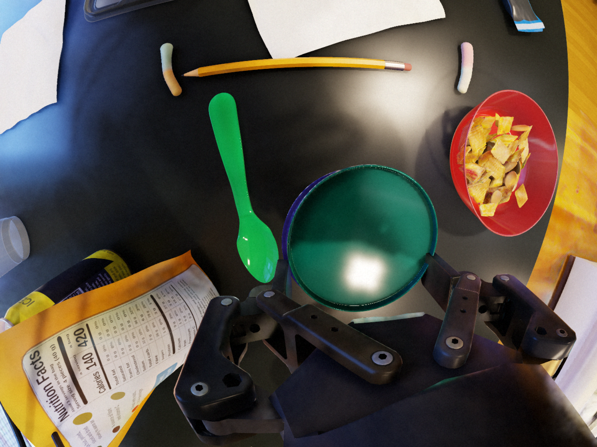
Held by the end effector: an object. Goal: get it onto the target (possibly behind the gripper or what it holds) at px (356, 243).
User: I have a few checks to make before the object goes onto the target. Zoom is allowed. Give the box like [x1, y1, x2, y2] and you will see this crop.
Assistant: [220, 100, 490, 370]
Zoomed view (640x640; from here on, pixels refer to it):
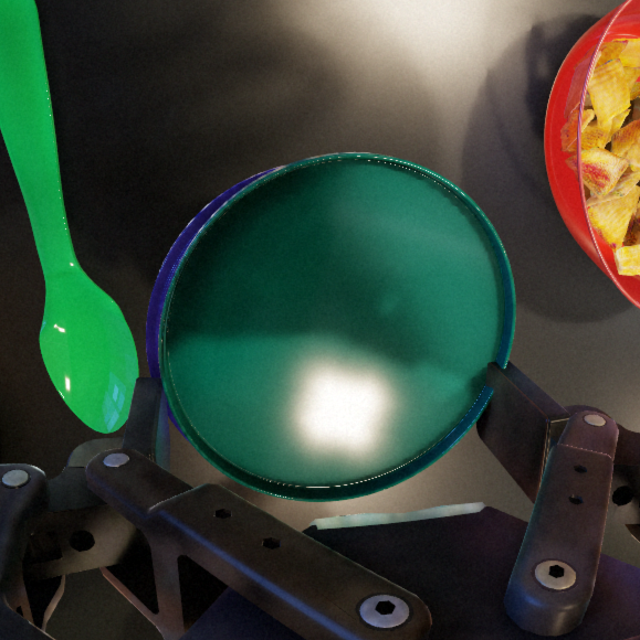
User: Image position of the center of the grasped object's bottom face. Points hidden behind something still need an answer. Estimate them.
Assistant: [342, 334]
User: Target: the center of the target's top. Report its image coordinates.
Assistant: [323, 340]
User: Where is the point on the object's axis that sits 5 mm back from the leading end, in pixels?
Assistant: [347, 341]
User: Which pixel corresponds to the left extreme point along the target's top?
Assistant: [144, 341]
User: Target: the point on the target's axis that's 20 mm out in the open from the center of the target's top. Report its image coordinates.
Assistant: [341, 370]
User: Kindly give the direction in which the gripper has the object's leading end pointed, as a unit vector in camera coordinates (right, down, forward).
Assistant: [0.01, -0.28, 0.96]
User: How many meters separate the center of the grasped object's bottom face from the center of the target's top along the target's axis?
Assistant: 0.004 m
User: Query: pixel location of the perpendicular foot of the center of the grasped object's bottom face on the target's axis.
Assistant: [326, 345]
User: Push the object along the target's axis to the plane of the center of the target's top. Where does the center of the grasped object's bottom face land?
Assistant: [339, 329]
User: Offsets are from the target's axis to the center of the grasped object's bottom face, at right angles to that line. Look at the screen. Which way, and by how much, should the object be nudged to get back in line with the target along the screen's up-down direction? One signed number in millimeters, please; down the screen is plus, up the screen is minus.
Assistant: +3 mm
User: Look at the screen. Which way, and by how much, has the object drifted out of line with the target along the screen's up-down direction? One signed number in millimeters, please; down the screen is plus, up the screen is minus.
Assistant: -3 mm
